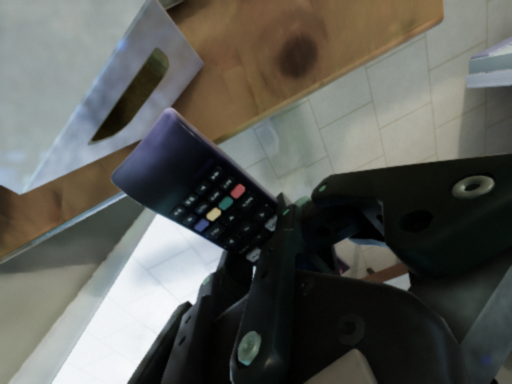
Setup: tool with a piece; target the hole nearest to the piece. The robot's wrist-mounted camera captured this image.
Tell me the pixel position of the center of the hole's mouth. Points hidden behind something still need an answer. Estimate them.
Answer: (134, 100)
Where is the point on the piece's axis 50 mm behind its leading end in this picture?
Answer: (220, 198)
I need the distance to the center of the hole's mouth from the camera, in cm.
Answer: 11.2 cm
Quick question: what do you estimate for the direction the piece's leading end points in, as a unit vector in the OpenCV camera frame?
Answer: [-0.65, -0.55, -0.52]
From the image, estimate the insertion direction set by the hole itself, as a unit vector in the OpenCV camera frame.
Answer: [-0.71, -0.60, -0.37]
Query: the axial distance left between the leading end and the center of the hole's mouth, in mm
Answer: 11.4 mm
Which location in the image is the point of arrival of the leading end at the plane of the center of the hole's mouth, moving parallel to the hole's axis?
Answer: (114, 121)
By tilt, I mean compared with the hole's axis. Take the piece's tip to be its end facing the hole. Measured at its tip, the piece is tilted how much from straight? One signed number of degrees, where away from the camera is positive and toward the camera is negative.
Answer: -10°
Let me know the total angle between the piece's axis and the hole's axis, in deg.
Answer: 10°
